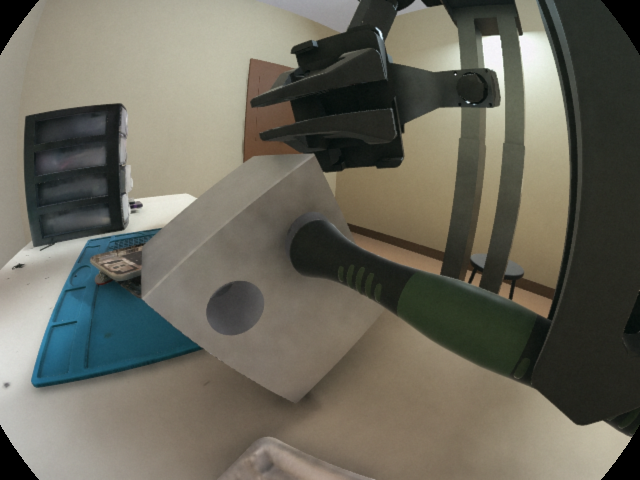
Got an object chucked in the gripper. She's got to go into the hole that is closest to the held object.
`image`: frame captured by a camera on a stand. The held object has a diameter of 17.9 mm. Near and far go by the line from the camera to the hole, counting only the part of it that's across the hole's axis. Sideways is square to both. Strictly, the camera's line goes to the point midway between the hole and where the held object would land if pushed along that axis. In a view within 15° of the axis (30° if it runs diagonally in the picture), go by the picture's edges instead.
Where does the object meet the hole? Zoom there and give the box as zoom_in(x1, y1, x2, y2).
zoom_in(230, 130, 530, 430)
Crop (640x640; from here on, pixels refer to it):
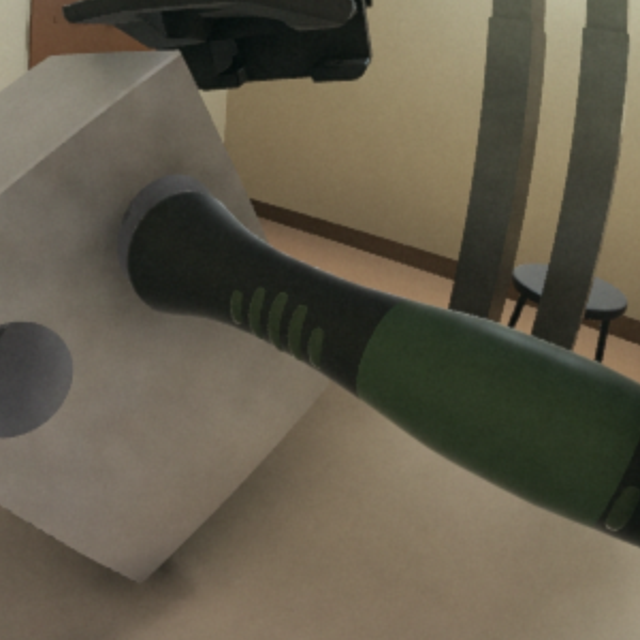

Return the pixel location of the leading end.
x=172, y=248

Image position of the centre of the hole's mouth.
x=171, y=236

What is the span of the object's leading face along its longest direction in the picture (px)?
119

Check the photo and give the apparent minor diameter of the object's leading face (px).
90

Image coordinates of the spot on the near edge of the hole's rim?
x=124, y=213

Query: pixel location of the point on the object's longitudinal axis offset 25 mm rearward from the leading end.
x=301, y=310

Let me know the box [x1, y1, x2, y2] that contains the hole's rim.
[116, 174, 219, 294]

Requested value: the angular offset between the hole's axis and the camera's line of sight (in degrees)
39

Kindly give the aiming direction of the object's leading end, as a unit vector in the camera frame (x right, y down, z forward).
[-0.61, -0.26, 0.75]

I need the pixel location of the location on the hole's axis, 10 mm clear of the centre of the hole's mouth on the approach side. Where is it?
x=212, y=254

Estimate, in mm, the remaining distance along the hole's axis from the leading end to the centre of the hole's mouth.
4.4 mm

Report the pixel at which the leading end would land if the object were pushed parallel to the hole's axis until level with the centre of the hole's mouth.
x=155, y=240

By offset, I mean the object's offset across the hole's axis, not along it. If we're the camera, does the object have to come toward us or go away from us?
away from us

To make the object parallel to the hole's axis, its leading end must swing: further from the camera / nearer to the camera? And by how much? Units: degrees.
1 degree further
